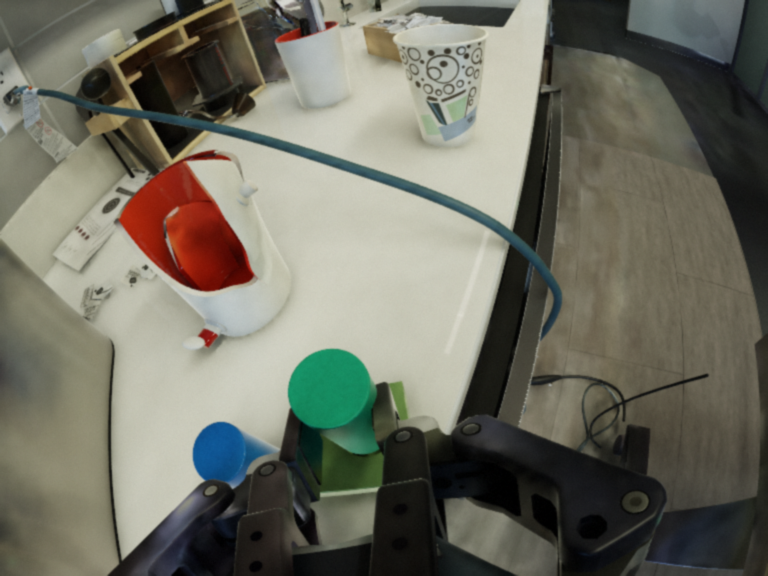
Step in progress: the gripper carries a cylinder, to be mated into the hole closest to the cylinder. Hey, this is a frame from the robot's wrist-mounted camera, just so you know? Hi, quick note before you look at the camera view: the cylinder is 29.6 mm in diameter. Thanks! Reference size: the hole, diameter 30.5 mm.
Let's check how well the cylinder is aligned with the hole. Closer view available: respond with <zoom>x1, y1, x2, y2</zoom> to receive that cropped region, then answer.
<zoom>310, 320, 470, 480</zoom>
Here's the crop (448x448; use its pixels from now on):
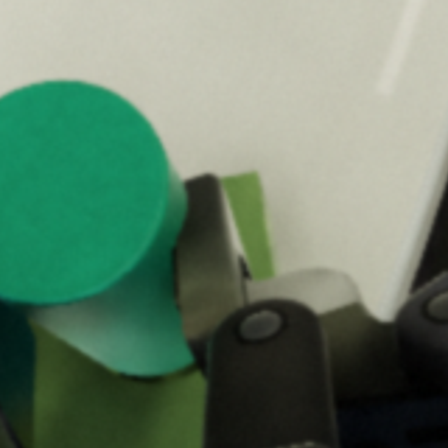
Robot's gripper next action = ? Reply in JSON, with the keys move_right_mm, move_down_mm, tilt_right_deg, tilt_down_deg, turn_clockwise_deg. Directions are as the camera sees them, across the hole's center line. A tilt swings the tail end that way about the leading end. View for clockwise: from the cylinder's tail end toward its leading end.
{"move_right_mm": 0.1, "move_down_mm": -0.3, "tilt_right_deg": -1, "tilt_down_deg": -2, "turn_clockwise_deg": 0}
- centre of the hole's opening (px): (156, 301)
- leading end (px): (148, 295)
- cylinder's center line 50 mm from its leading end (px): (71, 213)
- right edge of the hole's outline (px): (239, 298)
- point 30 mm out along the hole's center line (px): (115, 255)
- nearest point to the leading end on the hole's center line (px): (149, 293)
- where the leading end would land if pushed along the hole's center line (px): (155, 303)
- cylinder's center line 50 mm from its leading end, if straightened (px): (66, 201)
